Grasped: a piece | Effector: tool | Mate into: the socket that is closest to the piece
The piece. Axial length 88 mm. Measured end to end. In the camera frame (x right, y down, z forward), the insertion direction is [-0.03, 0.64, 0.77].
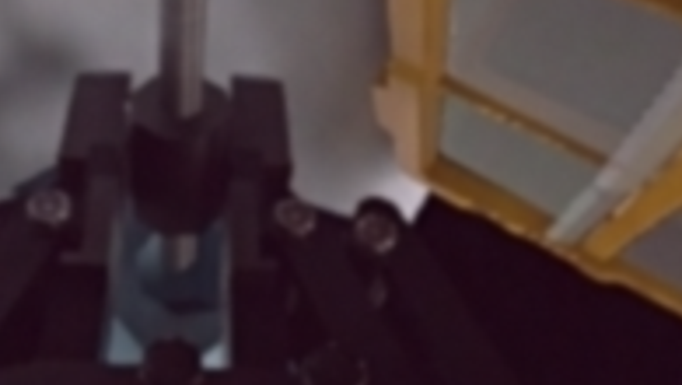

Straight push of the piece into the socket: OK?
No. Tilt the piece's rear end 7.2° toward the viewer, pivoting on its leading end. Move the piece 2.3 mm to the right. Then guide it straight in.
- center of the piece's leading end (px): [176, 264]
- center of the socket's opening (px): [190, 266]
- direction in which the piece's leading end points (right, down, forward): [-0.04, 0.73, 0.68]
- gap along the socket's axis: 1.3 mm
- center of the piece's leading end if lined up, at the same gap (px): [190, 262]
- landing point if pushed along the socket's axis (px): [176, 268]
